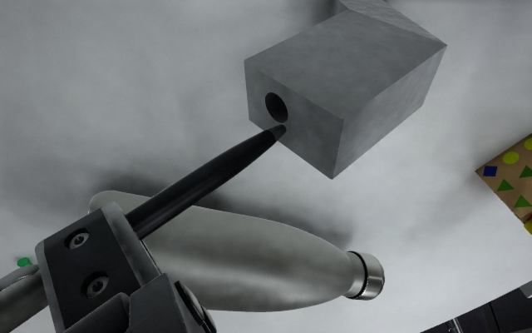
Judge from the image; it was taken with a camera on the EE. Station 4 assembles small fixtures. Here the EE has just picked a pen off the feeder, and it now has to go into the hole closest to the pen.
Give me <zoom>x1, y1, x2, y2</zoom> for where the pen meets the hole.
<zoom>200, 70, 320, 190</zoom>
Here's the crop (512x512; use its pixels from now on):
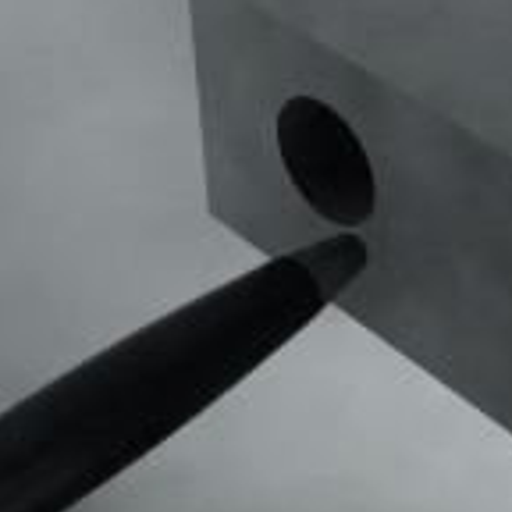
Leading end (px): (357,247)
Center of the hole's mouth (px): (324,163)
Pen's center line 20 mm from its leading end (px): (176,366)
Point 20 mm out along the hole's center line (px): (142,273)
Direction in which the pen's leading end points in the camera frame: [0.74, -0.52, 0.42]
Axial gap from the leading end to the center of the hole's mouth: 2.0 mm
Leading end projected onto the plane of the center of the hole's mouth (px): (374,236)
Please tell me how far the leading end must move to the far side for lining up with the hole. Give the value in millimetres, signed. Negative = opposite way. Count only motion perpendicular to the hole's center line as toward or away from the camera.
0.6
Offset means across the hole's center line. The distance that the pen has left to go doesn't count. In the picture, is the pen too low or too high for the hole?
It's too low in the picture.
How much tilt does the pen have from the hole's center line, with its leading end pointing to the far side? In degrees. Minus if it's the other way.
-0.7
